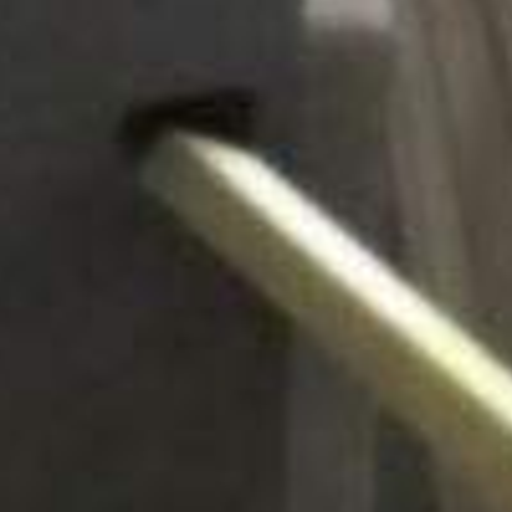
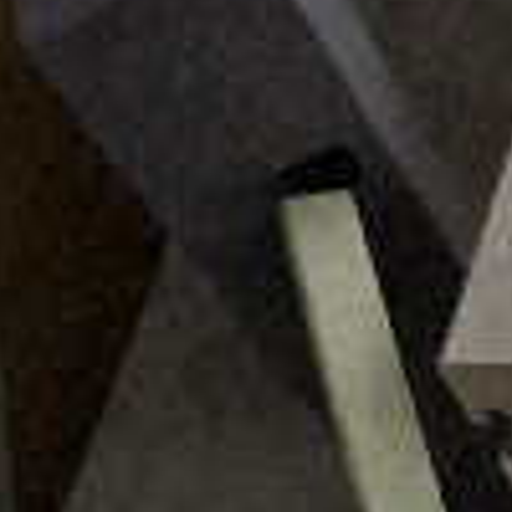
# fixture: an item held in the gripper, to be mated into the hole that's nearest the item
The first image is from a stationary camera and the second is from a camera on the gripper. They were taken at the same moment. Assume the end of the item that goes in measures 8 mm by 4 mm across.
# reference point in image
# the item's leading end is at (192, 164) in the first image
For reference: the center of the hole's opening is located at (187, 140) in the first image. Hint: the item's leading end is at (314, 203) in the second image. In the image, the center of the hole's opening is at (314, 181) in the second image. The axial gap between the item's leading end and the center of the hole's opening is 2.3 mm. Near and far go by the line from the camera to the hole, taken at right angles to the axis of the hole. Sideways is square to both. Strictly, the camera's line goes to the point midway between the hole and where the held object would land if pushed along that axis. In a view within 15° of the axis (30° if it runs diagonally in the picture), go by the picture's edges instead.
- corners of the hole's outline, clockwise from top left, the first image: (116, 110), (257, 81), (254, 168), (114, 201)
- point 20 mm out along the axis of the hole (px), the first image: (352, 245)
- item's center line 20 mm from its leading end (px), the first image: (355, 306)
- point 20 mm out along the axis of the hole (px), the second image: (347, 310)
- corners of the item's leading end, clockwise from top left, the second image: (278, 195), (350, 185), (349, 211), (277, 221)
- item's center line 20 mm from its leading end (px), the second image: (354, 346)
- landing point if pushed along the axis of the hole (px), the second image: (310, 189)
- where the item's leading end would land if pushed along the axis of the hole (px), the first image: (175, 152)

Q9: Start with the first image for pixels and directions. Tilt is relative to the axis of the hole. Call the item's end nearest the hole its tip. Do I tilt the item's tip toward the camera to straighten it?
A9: No.

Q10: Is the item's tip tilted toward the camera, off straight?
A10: Yes.

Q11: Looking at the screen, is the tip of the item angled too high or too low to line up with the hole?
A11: Too high

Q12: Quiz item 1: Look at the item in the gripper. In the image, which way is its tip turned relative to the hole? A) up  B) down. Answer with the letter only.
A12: A

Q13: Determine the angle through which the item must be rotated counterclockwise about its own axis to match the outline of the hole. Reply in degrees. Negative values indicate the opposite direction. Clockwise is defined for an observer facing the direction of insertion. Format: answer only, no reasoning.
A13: 27

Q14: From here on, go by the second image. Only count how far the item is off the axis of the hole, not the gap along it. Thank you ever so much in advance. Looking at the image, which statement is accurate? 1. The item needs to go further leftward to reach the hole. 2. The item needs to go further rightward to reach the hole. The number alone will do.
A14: 2

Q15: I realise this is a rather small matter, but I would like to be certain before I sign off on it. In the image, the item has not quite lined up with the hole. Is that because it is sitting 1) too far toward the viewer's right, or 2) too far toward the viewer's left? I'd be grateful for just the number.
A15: 2
